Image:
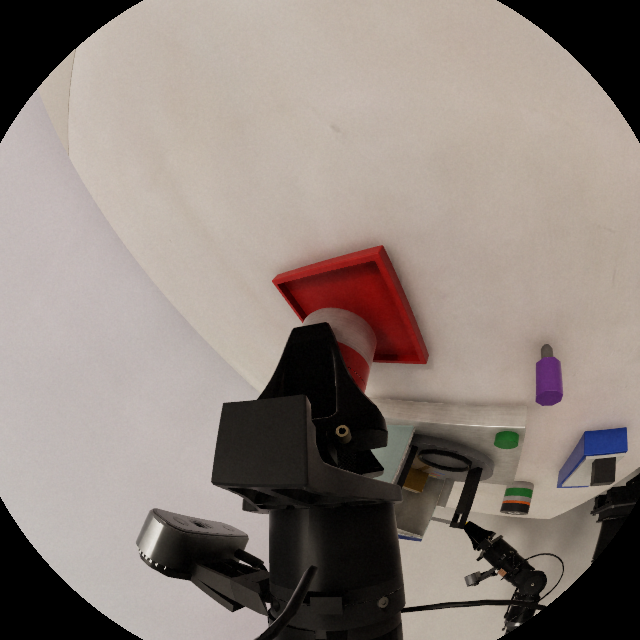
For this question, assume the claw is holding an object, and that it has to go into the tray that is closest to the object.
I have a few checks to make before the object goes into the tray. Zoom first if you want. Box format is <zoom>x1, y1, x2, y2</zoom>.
<zoom>200, 140, 470, 410</zoom>
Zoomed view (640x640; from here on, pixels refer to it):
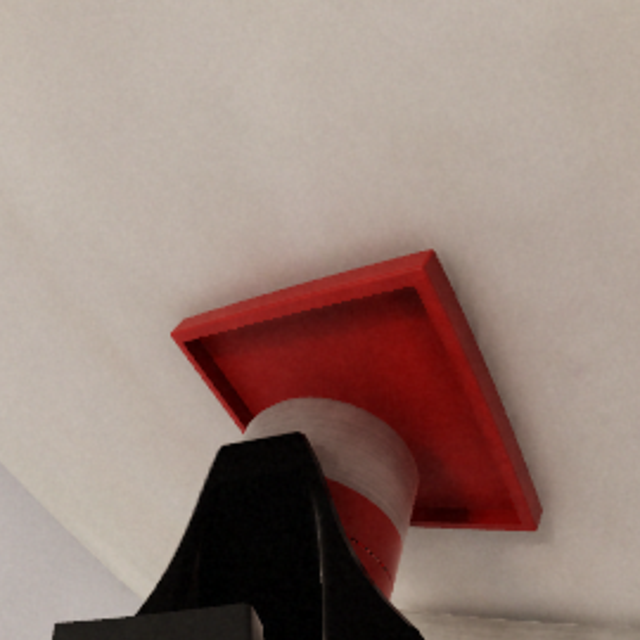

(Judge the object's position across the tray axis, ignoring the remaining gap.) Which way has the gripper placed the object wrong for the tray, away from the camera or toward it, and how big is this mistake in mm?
Away from the camera, 6 mm.

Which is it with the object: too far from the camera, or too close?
Too far from the camera, 6 mm.

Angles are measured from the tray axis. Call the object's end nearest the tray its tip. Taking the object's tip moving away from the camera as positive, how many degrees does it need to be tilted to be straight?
-6°

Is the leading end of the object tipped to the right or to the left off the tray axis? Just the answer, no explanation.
Left

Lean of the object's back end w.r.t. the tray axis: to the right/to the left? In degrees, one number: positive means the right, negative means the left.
9

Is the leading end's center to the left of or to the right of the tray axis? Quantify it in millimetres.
0 mm

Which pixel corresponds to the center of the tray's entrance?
x=350, y=431

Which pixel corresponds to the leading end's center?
x=331, y=459

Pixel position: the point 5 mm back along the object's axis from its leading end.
x=327, y=472

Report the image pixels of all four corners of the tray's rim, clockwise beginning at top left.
x=181, y=341, x=415, y=284, x=523, y=525, x=310, y=516

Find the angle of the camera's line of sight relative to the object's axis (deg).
52 degrees

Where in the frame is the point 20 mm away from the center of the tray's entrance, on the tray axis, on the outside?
x=319, y=482

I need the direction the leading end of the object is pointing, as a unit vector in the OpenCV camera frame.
[0.31, -0.70, 0.64]

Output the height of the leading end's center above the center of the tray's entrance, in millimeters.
8 mm

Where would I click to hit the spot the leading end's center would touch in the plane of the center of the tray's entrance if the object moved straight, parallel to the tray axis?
x=343, y=440

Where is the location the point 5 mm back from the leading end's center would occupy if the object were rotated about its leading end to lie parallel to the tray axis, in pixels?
x=324, y=472
